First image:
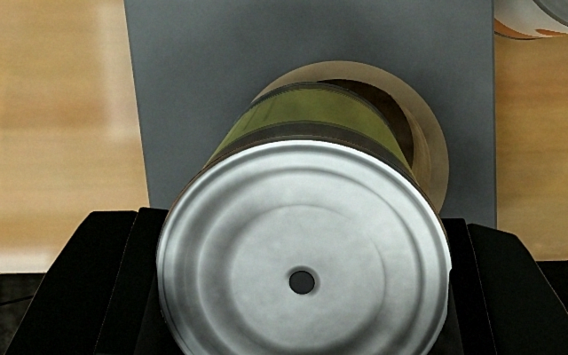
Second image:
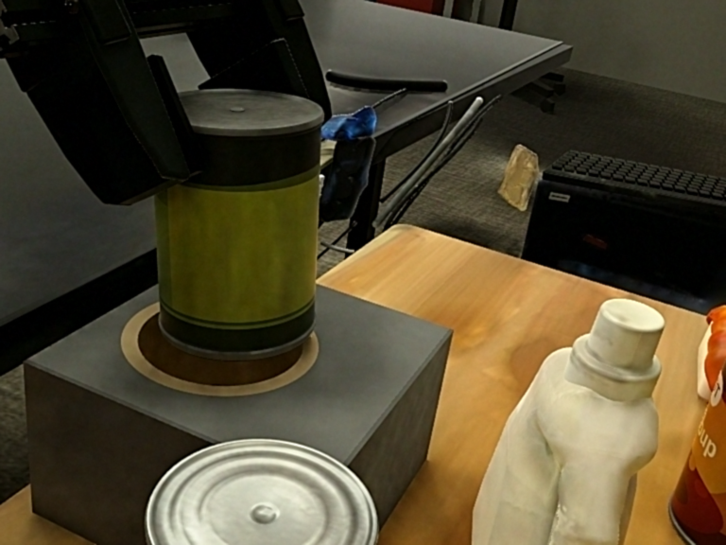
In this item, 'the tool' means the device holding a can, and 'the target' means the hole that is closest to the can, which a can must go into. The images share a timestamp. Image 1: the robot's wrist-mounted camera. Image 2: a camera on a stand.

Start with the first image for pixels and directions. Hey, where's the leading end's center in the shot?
(310, 172)
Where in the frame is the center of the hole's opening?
(336, 172)
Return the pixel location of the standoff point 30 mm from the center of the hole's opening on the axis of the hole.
(338, 202)
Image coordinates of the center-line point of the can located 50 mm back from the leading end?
(303, 255)
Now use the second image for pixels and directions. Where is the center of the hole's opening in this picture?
(222, 339)
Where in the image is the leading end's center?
(238, 321)
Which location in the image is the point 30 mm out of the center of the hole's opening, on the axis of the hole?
(228, 240)
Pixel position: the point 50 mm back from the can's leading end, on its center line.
(237, 149)
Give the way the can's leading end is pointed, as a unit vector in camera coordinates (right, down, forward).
[-0.06, 0.91, 0.41]
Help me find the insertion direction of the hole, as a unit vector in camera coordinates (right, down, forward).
[-0.13, 0.89, 0.44]
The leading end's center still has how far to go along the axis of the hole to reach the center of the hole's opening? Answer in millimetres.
3 mm
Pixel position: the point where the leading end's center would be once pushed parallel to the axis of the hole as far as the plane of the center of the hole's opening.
(237, 331)
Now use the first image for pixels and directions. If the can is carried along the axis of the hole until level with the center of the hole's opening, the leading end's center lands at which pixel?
(311, 169)
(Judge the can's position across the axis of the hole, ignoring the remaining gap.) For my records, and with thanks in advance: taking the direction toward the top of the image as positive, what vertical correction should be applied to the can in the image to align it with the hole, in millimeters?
-1 mm
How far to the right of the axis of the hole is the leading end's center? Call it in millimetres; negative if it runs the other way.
-6
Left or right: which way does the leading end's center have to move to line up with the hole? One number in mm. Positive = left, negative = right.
-6
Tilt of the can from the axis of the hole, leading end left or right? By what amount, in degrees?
left, 1 deg
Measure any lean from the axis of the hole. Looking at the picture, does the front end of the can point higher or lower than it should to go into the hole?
higher
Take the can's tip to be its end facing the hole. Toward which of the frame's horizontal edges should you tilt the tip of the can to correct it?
Toward the bottom edge
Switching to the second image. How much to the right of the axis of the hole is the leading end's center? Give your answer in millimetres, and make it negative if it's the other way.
4
